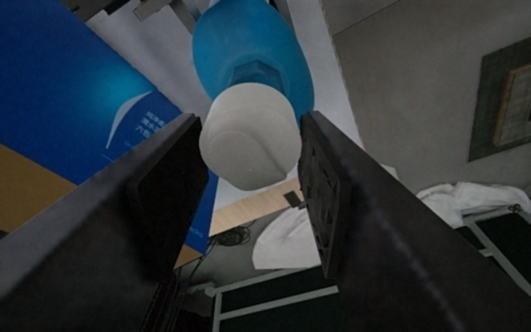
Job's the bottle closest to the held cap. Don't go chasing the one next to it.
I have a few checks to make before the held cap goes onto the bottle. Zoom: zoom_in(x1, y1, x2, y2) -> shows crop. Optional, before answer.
zoom_in(150, 30, 340, 220)
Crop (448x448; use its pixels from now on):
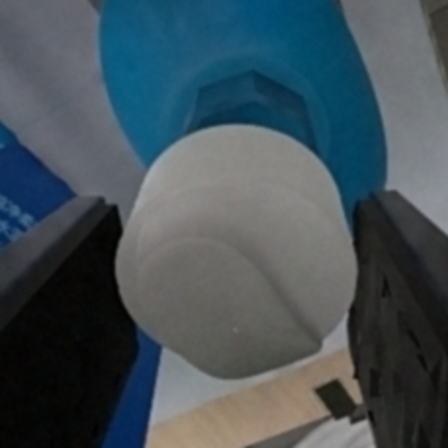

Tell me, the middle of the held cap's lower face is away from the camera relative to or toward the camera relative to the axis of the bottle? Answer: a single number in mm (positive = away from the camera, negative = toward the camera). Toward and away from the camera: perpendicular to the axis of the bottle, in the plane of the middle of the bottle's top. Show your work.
Leading end at (240,223), bottle at (249,170)
Gap along the axis ≈ 15.0 mm
Pushed straight on, it lands at (239,181)
Its miss has a component of 10.4 px away from the camera
Scale that way ≈ 5.35 px/mm
Offset = 10.4 / 5.35 = 1.9 mm
Answer: 1.9

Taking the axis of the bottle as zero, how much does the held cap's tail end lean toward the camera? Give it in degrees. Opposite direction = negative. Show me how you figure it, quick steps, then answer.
If it were straight, the held cap would be seen about 30° from end-on
It's seen about 32° from end-on
Its tail end leans 32 - 30 = 2° away from the camera, so its leading end points toward the camera
Answer: -2

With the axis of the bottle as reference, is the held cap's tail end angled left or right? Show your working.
Leading end at (240,223)
20 mm back along its center line: (236,307)
If it were straight, that would be at (242,302)
The difference has a component of 5.8 px left
At about 7.8 px/mm, that's 5.8 / 7.8 = 0.7 mm
Its tail end leans asin(0.7 / 20) = 2° that way, so its leading end points right
Answer: left

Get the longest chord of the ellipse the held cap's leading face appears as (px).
204 px

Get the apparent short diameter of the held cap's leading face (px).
176 px

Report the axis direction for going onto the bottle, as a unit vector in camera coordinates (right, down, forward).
[-0.05, -0.64, 0.77]

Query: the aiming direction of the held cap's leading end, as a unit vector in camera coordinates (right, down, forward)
[-0.01, -0.67, 0.75]

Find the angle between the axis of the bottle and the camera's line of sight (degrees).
24°
